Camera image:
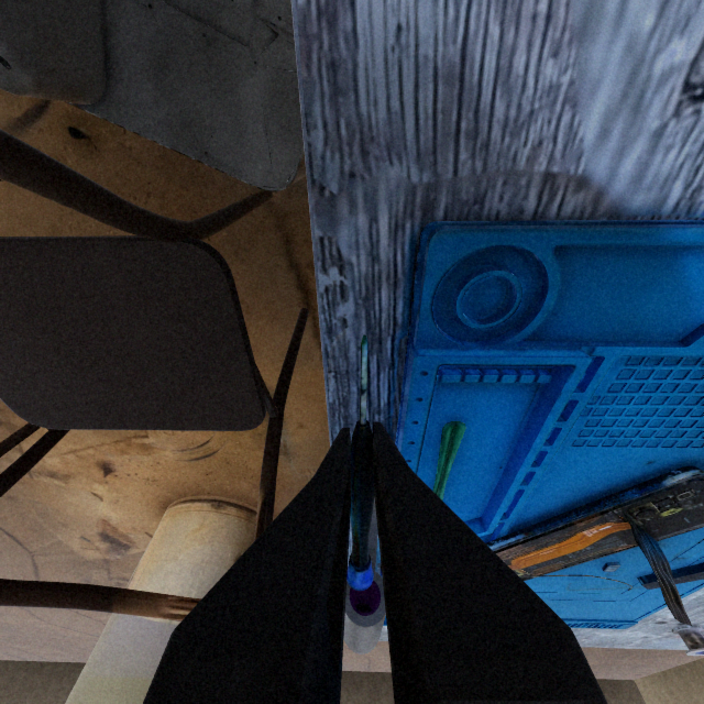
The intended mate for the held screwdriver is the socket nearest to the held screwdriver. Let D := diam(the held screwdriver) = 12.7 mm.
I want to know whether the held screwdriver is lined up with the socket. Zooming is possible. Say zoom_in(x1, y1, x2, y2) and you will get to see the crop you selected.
zoom_in(260, 460, 420, 620)
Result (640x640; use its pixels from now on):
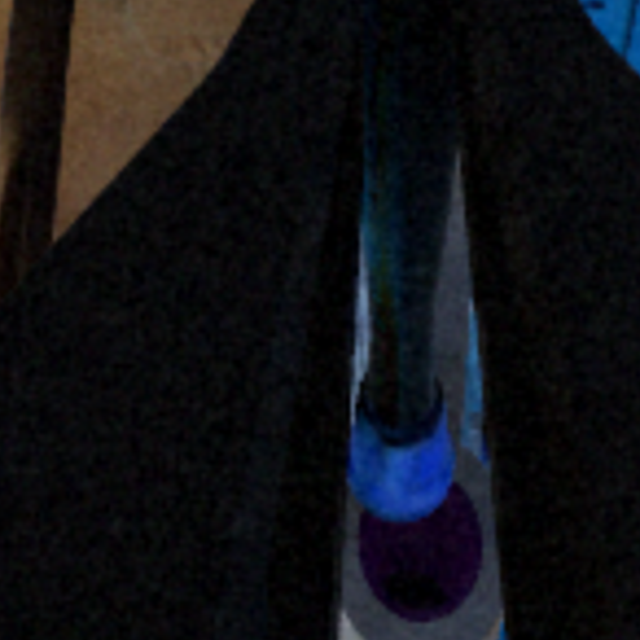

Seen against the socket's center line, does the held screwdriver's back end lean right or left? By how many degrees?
left, 3°

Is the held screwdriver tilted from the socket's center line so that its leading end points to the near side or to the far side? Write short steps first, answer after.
If it were straight, the held screwdriver would be seen about 17° from end-on
It's seen about 32° from end-on
Its back end leans 32 - 17 = 15° to the far side, so its leading end points to the near side
=> near side

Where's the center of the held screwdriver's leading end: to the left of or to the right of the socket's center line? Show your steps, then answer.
Leading end at [399, 466], socket at [420, 540]
Gap along the axis ≈ 23.9 mm
Pushed straight in, it lands at [393, 535]
Its miss has a component of 26.9 px left
Scale that way ≈ 7.83 px/mm
Offset = 26.9 / 7.83 = 3.4 mm
=> left

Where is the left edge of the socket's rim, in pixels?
[366, 530]

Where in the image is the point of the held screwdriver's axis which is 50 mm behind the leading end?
[405, 143]

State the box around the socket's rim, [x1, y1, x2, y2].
[366, 475, 473, 610]

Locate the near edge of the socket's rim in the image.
[413, 609]

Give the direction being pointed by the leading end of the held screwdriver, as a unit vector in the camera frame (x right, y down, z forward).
[0.00, 0.93, 0.36]

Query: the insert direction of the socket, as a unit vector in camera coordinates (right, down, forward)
[-0.02, 0.81, 0.58]

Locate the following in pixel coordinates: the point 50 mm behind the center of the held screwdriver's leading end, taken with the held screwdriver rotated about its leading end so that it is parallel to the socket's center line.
[415, 265]
